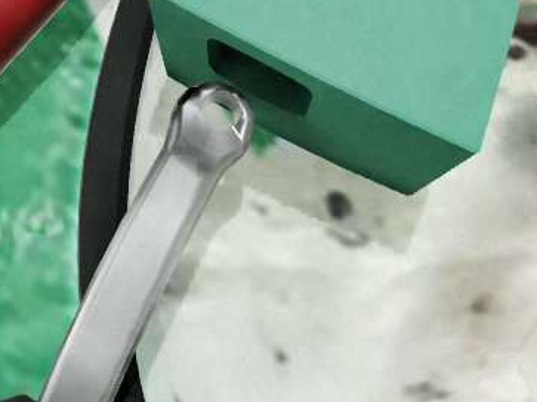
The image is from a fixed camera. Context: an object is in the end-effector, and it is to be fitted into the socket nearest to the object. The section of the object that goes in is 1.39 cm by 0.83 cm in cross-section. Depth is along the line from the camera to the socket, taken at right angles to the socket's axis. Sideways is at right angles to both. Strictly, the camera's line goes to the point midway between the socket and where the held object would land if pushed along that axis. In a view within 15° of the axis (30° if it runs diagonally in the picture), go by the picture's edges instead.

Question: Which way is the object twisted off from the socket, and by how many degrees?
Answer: Clockwise, 10°

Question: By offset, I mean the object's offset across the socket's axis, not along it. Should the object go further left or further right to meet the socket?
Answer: right

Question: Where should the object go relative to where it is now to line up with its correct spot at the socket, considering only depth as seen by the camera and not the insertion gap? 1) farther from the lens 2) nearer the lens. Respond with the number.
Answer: 2
